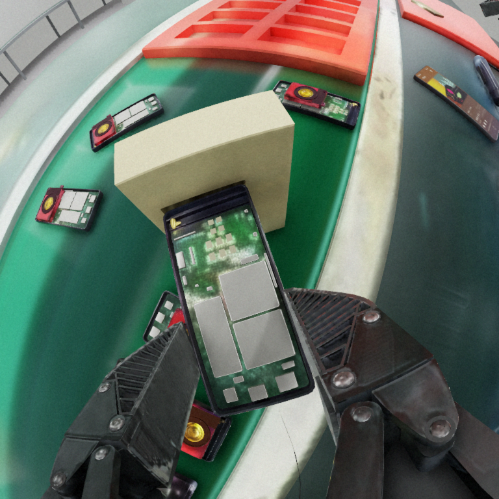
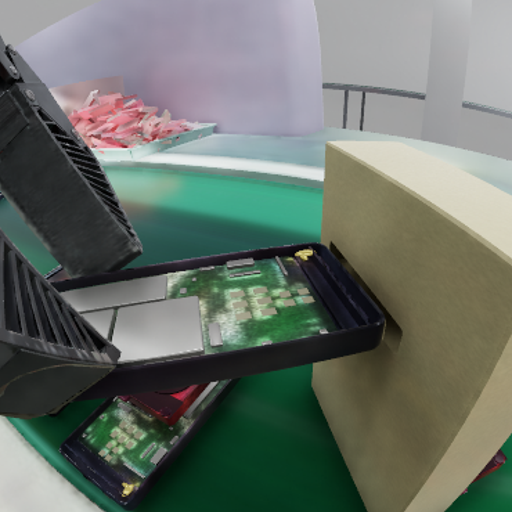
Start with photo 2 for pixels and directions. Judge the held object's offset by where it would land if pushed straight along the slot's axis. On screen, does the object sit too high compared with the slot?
Yes
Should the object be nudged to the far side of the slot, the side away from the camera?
Yes
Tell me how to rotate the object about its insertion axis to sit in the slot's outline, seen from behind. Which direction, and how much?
Clockwise, 3.2 degrees
